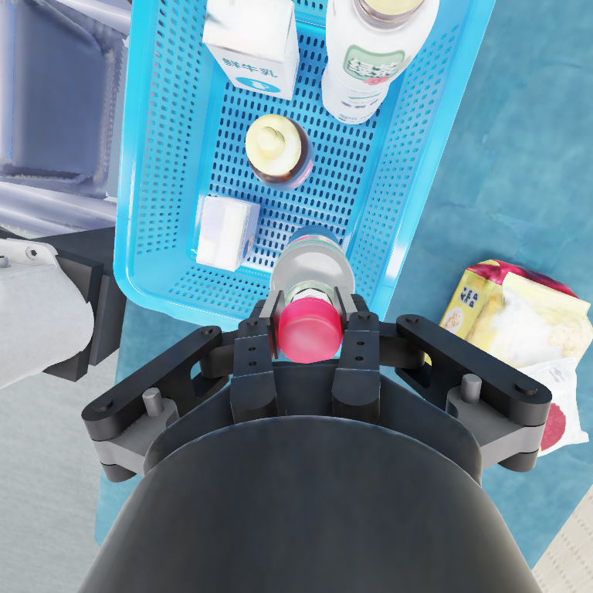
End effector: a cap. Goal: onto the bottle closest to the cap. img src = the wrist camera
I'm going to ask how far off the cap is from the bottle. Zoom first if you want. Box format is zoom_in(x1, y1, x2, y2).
zoom_in(260, 270, 360, 370)
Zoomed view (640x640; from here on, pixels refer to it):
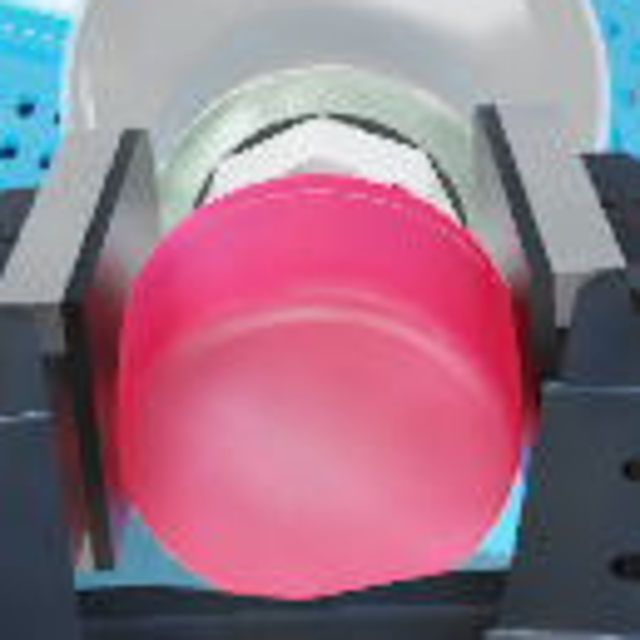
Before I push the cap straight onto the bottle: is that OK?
No. Tilt the cap's tail end 10 degrees nearer to the camera, pivoting on its leading end. Then guide it straight on.
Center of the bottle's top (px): [326, 303]
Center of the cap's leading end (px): [318, 345]
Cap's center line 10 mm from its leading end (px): [318, 417]
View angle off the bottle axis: 20 degrees
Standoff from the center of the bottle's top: 10.2 mm
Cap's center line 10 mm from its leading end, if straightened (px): [316, 395]
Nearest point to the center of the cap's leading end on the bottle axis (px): [324, 348]
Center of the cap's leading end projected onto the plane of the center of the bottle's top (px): [320, 300]
